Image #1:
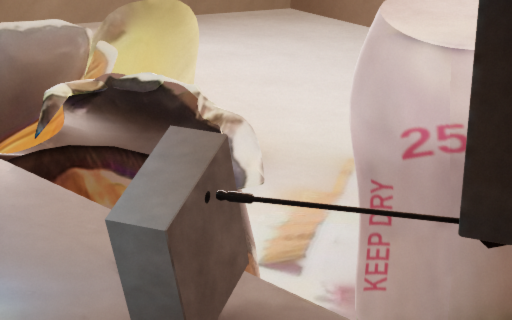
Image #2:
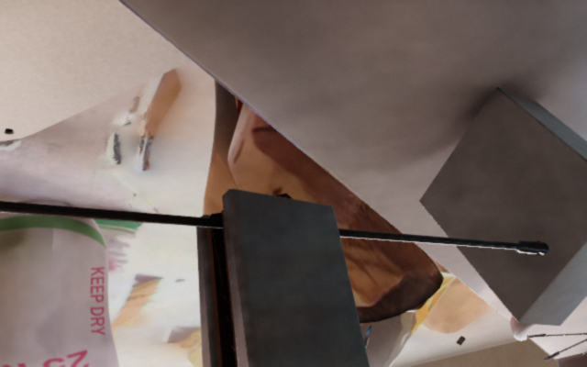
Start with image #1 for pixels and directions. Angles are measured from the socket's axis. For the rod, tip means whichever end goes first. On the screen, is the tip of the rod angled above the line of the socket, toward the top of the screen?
No
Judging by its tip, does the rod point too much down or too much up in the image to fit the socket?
down
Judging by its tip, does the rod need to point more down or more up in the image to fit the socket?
up
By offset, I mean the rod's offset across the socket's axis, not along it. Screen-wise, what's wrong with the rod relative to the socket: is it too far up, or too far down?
It's too far up on the screen.
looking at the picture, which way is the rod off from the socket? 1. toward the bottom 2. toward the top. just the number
2
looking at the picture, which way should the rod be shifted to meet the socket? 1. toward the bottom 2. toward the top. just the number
1
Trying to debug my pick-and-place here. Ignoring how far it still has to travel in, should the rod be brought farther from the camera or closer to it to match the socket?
Farther
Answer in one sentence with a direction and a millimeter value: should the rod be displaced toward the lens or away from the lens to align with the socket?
It should be displaced 7.0 mm away from the lens.
